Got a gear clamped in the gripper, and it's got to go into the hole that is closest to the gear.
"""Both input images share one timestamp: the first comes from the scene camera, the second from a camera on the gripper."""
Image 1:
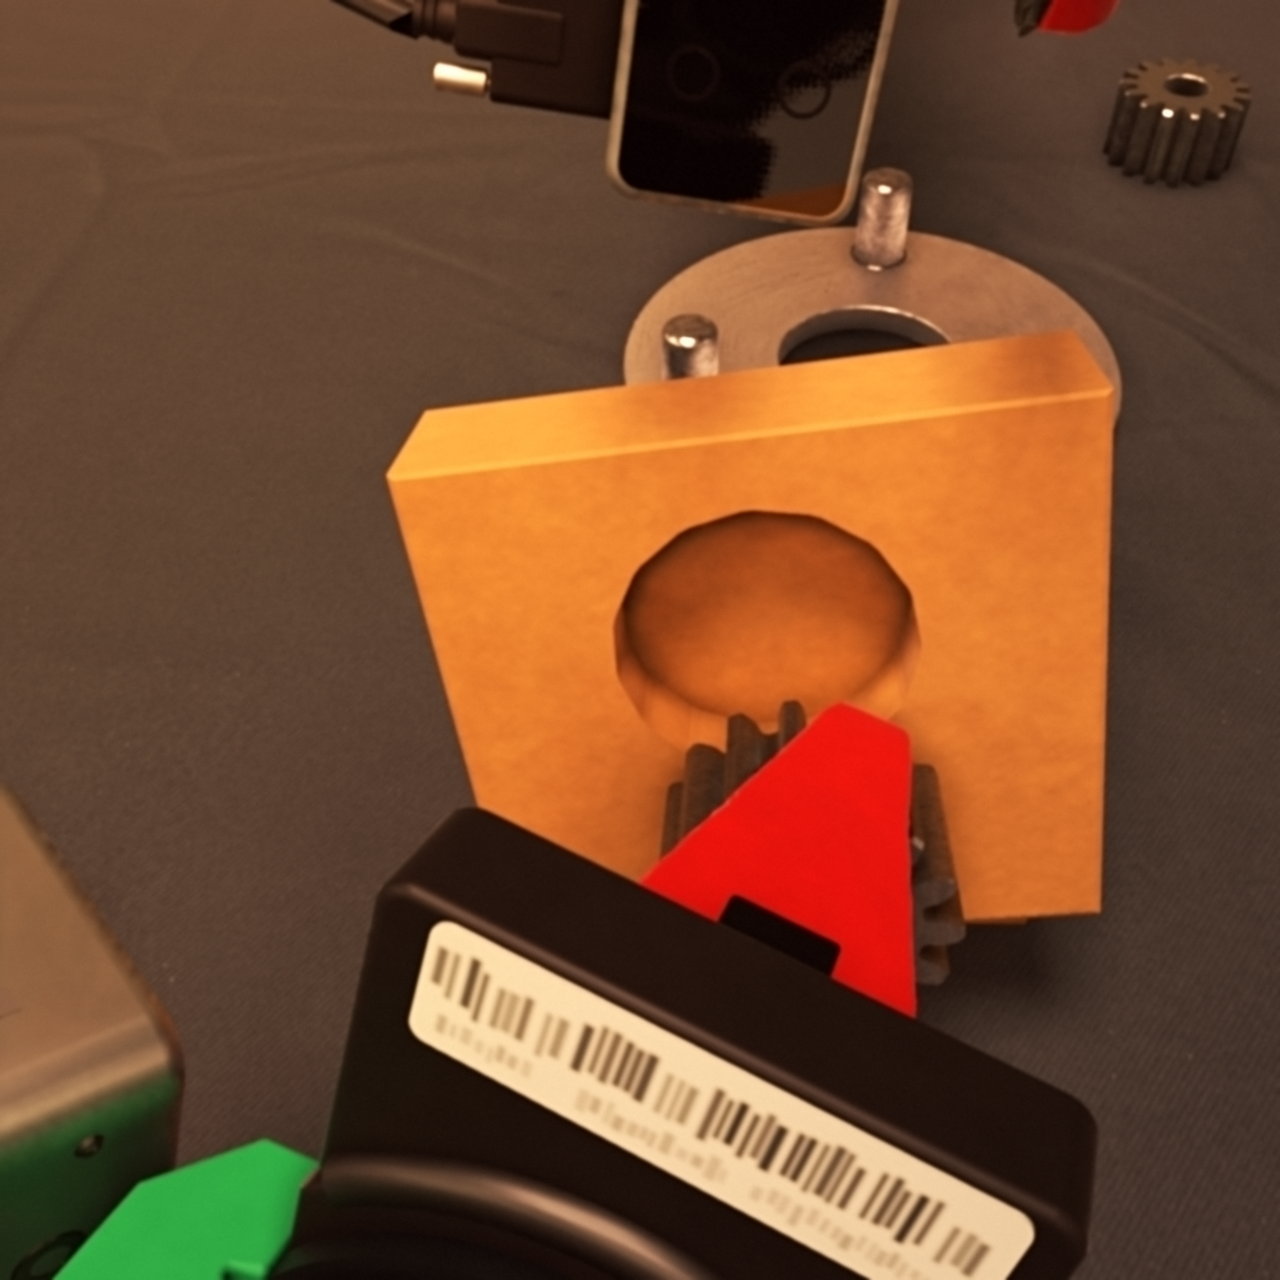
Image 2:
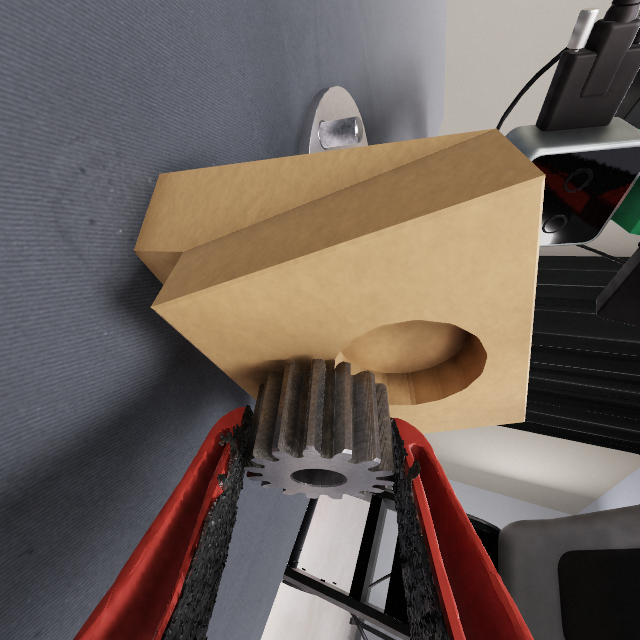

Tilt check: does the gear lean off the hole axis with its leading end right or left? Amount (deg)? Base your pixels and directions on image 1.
right, 1°
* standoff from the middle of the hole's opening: 2 mm
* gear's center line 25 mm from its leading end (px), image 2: [318, 476]
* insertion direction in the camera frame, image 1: [0.08, -0.51, 0.86]
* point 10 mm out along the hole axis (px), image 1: [765, 687]
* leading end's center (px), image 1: [803, 812]
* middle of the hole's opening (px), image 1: [765, 649]
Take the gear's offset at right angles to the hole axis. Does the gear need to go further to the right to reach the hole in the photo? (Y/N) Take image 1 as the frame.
N
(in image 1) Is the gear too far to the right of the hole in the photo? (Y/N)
Y
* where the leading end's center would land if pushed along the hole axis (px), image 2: [323, 390]
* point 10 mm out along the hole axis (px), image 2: [412, 400]
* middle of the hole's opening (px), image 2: [407, 370]
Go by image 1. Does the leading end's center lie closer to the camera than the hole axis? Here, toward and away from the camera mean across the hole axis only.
no
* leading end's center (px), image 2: [323, 395]
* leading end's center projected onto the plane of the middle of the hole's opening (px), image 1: [803, 804]
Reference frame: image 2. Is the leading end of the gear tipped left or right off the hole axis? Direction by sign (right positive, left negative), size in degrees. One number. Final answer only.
0
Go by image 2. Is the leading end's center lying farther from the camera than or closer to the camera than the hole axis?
farther
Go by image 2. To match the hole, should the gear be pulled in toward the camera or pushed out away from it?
Pulled in
